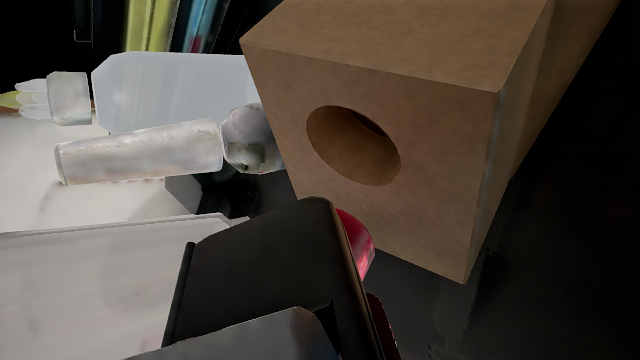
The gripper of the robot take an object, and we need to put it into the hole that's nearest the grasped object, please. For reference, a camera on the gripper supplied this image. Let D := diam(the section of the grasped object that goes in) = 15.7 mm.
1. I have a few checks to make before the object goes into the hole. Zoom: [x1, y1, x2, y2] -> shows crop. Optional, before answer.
[230, 50, 470, 290]
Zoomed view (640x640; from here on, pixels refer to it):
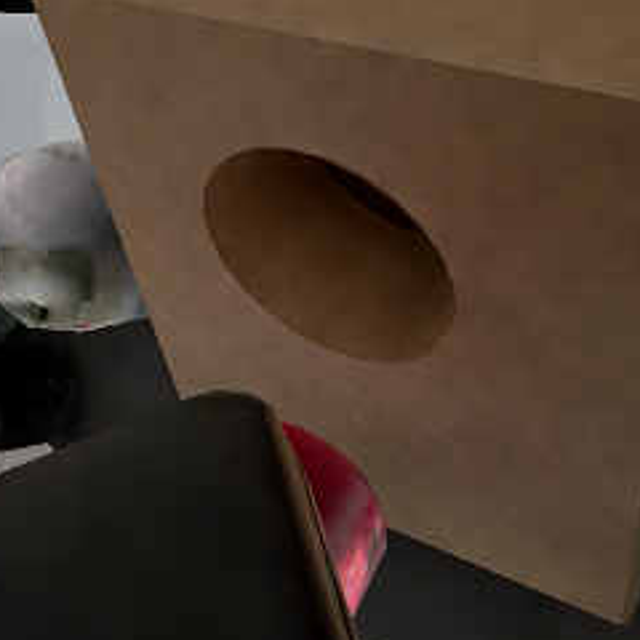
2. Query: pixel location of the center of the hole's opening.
[323, 262]
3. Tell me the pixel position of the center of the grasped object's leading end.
[301, 483]
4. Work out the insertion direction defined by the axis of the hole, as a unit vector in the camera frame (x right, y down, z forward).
[0.52, -0.71, 0.48]
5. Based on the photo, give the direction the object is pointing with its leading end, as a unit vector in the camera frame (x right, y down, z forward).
[0.53, -0.60, 0.60]
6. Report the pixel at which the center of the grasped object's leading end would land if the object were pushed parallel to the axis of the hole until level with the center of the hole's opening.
[364, 386]
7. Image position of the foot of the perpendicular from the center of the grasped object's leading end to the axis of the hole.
[250, 363]
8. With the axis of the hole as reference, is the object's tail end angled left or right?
left
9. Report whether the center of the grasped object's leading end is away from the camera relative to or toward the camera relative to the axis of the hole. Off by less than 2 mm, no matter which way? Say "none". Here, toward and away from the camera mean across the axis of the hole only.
away
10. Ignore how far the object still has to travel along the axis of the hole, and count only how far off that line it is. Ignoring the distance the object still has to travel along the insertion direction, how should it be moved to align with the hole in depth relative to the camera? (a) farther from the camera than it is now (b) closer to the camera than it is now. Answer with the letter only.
b
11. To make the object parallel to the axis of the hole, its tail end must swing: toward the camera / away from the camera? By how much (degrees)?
away, 8 degrees
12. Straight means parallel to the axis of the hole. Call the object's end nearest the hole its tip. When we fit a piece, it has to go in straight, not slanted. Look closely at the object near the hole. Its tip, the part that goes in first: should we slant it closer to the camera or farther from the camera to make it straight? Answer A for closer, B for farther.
A
